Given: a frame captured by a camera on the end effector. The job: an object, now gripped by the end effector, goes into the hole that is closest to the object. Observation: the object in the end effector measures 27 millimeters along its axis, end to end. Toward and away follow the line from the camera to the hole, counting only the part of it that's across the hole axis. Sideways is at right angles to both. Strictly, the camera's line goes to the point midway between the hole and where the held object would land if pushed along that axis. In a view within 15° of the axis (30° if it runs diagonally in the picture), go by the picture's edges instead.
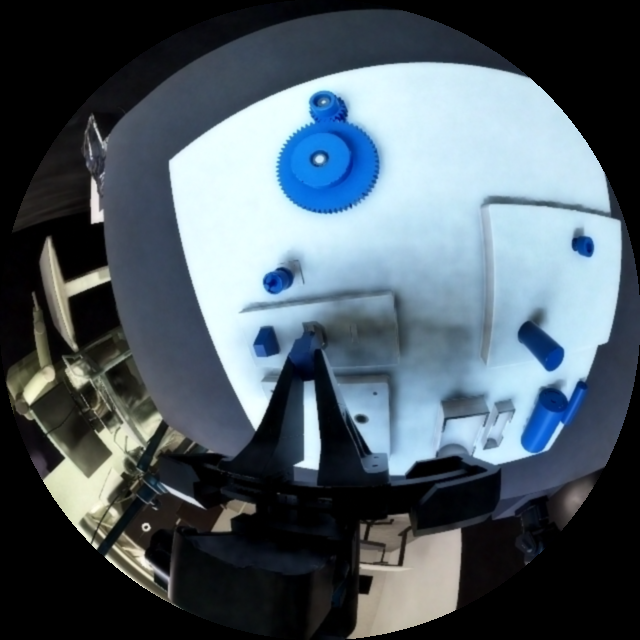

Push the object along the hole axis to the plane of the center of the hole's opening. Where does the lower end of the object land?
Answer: [316, 336]

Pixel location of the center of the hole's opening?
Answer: [315, 337]

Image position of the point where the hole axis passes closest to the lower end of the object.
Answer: [312, 341]

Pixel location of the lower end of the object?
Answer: [313, 341]

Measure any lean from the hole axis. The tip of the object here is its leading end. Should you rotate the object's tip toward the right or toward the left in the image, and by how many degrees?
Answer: Toward the right, 10°

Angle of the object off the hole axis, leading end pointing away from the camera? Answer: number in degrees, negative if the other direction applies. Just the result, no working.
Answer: -1

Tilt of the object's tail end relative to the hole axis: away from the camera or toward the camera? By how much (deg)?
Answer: 1° away

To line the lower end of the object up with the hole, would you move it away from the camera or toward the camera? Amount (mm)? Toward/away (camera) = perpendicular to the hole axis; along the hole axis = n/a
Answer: 0.3 mm away

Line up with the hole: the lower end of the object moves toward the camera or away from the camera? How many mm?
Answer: 0.3 mm away

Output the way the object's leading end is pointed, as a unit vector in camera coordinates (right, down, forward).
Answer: [0.14, -0.48, 0.86]

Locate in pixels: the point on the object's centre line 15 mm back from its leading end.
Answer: [309, 355]

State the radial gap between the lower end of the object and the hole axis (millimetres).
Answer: 0.3
